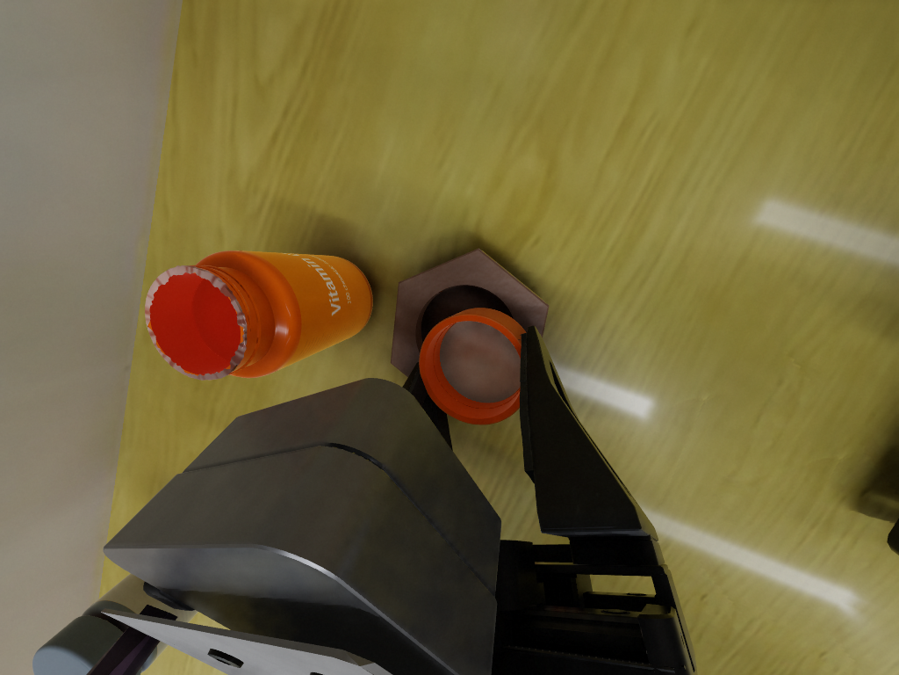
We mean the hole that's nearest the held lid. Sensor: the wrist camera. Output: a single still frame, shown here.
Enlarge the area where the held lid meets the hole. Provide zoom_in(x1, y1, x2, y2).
zoom_in(370, 200, 590, 420)
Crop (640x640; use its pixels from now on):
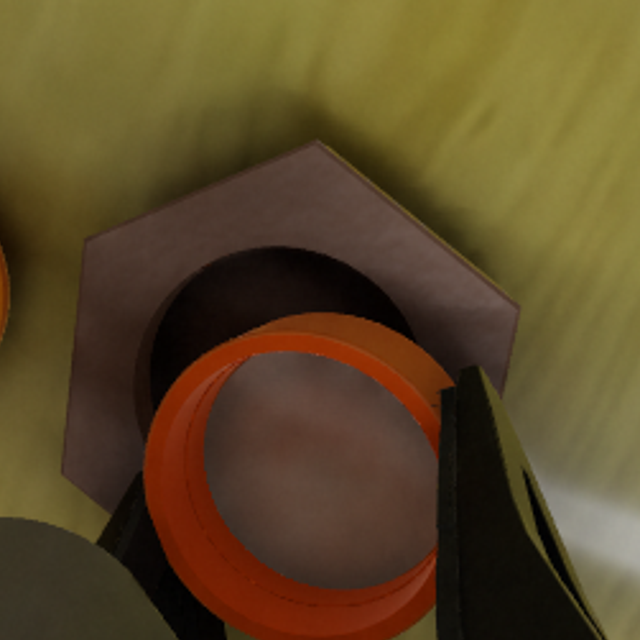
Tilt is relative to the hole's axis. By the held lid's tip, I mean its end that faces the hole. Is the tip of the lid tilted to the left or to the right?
The tip is tilted to the right.
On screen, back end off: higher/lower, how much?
Lower, 2°
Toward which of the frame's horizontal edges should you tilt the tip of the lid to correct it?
Toward the bottom edge
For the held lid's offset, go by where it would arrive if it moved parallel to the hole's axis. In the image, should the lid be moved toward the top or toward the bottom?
Top
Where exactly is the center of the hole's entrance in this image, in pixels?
(276,396)
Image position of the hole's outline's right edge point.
(426,402)
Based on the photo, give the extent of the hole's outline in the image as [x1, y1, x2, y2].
[134, 246, 426, 537]
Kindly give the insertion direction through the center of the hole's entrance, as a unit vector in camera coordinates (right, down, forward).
[0.17, -0.21, 0.96]
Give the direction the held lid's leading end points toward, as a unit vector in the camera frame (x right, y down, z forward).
[0.37, -0.24, 0.90]
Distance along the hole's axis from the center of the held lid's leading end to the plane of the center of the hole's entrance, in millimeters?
Can't tell exactly from nearly end-on: probably 0 to 12 mm. A side view would help.
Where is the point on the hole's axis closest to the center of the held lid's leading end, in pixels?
(271,405)
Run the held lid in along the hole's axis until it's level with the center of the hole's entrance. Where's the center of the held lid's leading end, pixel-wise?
(332,450)
